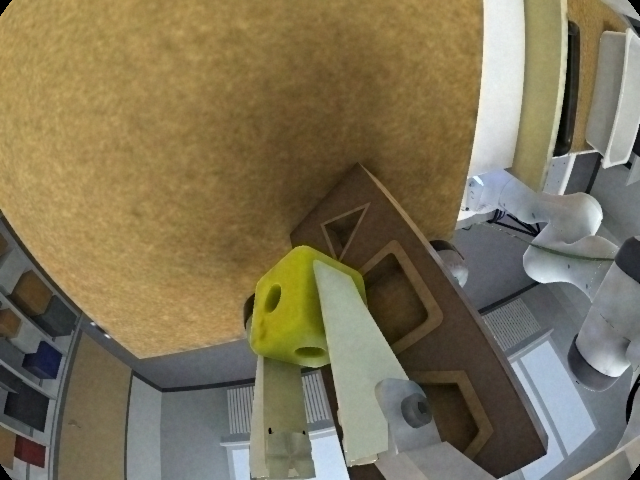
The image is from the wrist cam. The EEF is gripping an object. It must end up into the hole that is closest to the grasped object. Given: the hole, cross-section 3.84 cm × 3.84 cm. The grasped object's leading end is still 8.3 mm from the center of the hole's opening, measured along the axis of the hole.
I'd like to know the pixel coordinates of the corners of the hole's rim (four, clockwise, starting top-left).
[335, 299], [391, 250], [430, 317], [357, 366]
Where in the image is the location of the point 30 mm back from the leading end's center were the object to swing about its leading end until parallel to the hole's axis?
[285, 304]
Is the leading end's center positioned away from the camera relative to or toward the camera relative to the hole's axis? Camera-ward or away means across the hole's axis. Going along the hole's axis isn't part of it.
Away
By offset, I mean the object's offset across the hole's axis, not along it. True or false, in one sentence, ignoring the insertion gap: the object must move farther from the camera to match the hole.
False, it must not move farther from the camera.
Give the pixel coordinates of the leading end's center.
[340, 322]
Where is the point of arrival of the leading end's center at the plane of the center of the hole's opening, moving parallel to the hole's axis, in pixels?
[353, 326]
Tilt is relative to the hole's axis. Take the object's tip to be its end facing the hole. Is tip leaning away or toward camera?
toward
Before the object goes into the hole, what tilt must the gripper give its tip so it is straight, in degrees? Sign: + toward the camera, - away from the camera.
-5°
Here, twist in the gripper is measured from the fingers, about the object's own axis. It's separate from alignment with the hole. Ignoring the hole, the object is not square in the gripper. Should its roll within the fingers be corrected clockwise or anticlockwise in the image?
Anticlockwise
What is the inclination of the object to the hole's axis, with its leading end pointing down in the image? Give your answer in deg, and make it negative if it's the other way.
0
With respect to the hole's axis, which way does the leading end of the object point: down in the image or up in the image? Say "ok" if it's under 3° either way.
ok
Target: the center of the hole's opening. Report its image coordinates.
[376, 307]
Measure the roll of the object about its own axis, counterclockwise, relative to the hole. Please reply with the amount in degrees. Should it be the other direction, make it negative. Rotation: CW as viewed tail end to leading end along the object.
-12
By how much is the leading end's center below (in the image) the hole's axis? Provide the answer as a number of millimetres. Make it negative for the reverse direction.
11.5
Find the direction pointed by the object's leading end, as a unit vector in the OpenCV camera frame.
[0.77, 0.42, 0.48]
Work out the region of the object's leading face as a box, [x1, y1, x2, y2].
[315, 273, 375, 369]
